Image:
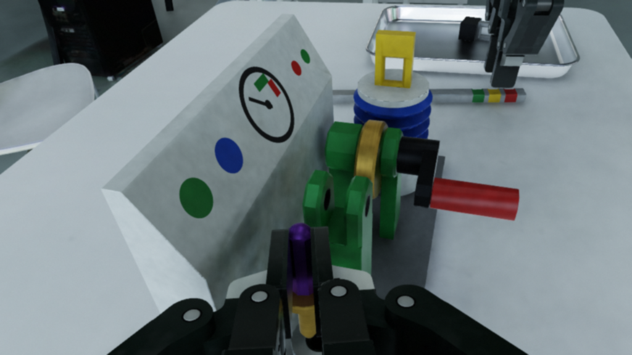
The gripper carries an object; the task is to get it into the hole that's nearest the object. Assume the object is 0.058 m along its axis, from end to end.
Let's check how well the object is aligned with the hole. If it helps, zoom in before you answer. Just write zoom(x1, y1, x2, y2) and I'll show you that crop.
zoom(260, 255, 360, 355)
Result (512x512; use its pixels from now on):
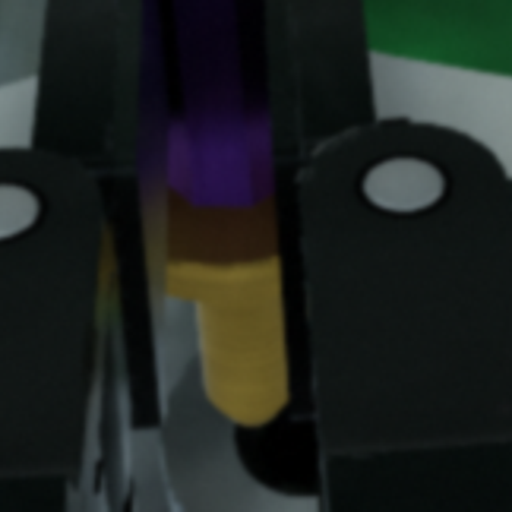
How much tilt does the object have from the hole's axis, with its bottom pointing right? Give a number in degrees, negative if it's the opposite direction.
-1
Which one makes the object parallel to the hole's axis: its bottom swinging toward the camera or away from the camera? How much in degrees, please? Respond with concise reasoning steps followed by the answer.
If it were straight, the object would be seen about 32° from end-on
It's seen about 42° from end-on
Its rear end leans 42 - 32 = 10° away from the camera, so its bottom points toward the camera
So: 10° away
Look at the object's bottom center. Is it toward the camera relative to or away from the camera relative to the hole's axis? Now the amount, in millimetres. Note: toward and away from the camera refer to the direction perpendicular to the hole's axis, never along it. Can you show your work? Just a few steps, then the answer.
Bottom at (253, 404), hole at (304, 431)
Gap along the axis ≈ 7.7 mm
Pushed straight in, it lands at (259, 453)
Its miss has a component of 16.1 px toward the camera
Scale that way ≈ 10.27 px/mm
Offset = 16.1 / 10.27 = 1.6 mm
So: 1.6 mm toward
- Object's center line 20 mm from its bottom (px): (237, 232)
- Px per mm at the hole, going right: 11.3
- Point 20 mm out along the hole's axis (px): (291, 299)
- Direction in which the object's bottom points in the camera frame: [0.06, 0.88, 0.48]
